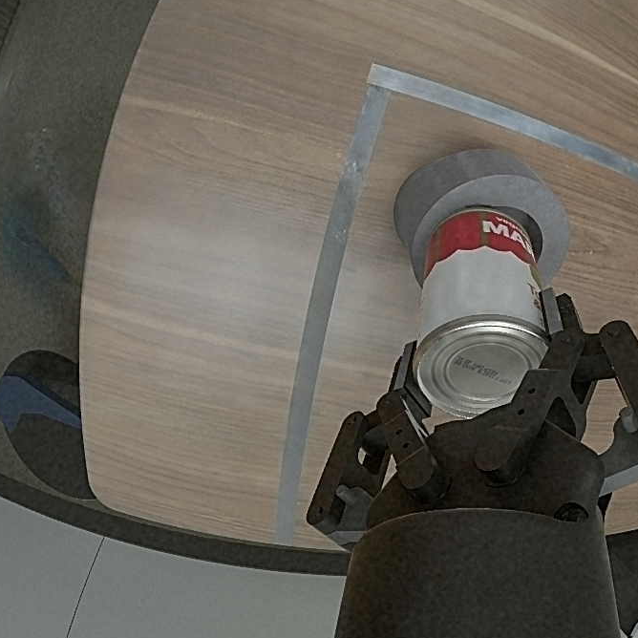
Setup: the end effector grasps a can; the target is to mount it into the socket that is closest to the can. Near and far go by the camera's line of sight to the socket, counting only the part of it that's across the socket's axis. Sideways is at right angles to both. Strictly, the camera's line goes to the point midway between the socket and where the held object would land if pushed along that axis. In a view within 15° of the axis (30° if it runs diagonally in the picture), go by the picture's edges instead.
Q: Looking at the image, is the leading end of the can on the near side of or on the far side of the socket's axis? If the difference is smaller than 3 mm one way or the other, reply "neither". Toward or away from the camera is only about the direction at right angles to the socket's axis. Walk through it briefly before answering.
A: Leading end at x=479, y=254, socket at x=494, y=251
Gap along the axis ≈ 7.8 mm
Pushed straight in, it lands at x=476, y=247
Its miss has a component of 11.7 px to the near side
Scale that way ≈ 1.24 px/mm
Offset = 11.7 / 1.24 = 9.4 mm
Answer: Near side
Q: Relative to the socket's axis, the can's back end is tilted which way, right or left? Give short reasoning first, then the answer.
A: Leading end at x=479, y=254
50 mm back along its center line: x=482, y=304
If it were straight, that would be at x=501, y=304
The difference has a component of 17.0 px left
At about 1.86 px/mm, that's 17.0 / 1.86 = 9.1 mm
Its back end leans asin(9.1 / 50) = 10° that way, so its leading end points right
Answer: Left
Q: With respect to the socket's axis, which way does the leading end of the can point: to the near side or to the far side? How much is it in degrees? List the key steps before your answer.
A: Leading end at x=479, y=254
50 mm back along its center line: x=482, y=304
If it were straight, that would be at x=501, y=304
The difference has a component of 6.6 px to the near side
At about 1.36 px/mm, that's 6.6 / 1.36 = 4.9 mm
Its back end leans asin(4.9 / 50) = 6° that way, so its leading end points to the far side
Answer: Far side, 6°
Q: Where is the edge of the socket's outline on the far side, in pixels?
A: x=510, y=286
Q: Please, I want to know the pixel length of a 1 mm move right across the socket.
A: 1.5
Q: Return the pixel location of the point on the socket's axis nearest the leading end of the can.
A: x=497, y=258
